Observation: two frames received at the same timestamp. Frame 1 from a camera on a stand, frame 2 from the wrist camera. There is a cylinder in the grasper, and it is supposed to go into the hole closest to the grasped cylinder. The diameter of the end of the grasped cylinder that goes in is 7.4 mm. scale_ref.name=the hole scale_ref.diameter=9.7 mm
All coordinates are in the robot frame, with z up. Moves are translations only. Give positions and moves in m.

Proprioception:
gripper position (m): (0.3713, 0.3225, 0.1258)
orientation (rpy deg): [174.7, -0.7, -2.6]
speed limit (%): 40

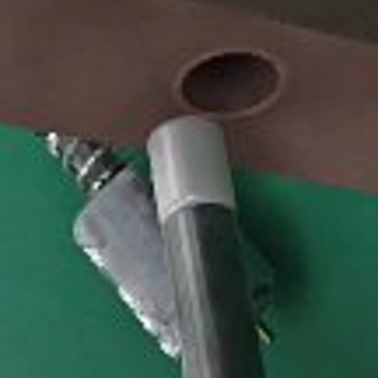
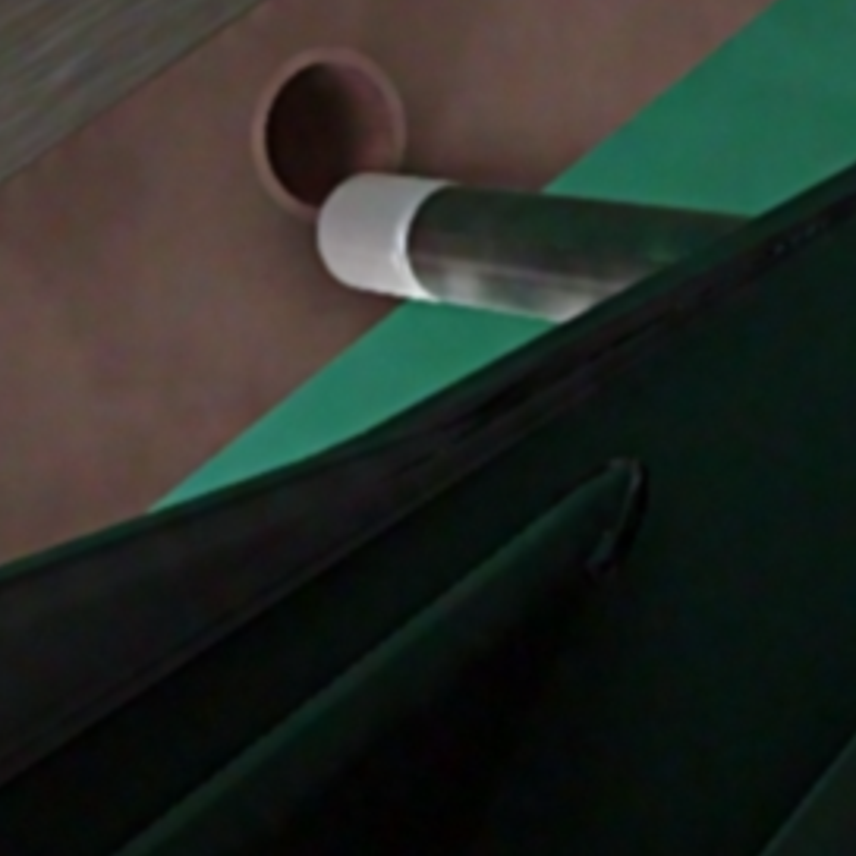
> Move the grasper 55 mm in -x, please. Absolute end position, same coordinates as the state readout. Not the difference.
(0.3163, 0.3225, 0.1258)
